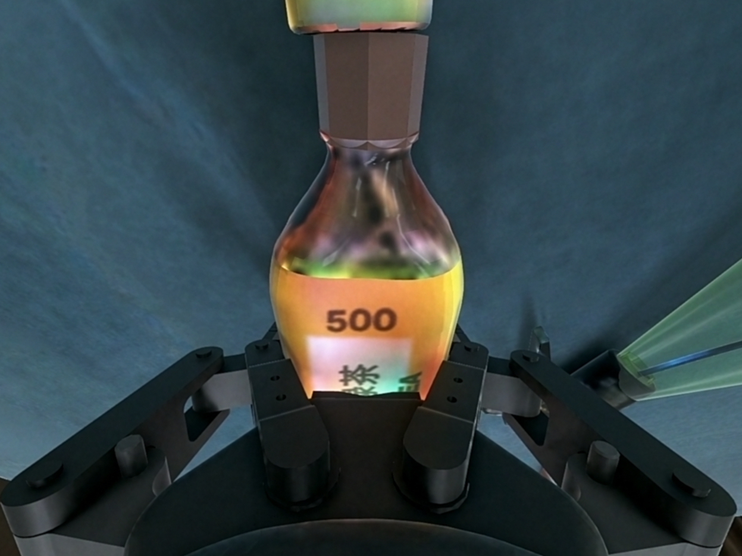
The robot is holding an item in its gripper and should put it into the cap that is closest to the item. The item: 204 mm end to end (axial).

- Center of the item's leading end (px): [370, 35]
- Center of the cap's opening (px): [360, 32]
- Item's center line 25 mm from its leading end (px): [368, 145]
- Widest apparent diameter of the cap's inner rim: 122 px
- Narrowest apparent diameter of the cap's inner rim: 5 px
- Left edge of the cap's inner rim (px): [299, 34]
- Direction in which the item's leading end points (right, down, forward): [0.01, -0.81, -0.59]
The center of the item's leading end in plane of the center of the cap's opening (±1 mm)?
Yes
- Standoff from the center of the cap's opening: 0.07 cm
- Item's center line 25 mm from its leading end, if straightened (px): [371, 145]
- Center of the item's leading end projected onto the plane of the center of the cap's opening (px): [370, 31]
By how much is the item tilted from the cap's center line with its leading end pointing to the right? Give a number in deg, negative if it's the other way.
+2
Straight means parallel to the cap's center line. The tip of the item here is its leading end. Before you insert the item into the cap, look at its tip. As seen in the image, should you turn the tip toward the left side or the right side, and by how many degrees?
The left side, 2 degrees
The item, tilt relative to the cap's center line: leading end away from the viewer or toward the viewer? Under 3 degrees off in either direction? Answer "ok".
ok
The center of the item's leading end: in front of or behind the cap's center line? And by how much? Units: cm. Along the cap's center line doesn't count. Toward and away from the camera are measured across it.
Unclear from this view: somewhere between 1.50 cm in front and 1.20 cm behind. I'd look again from closer, or from another side.
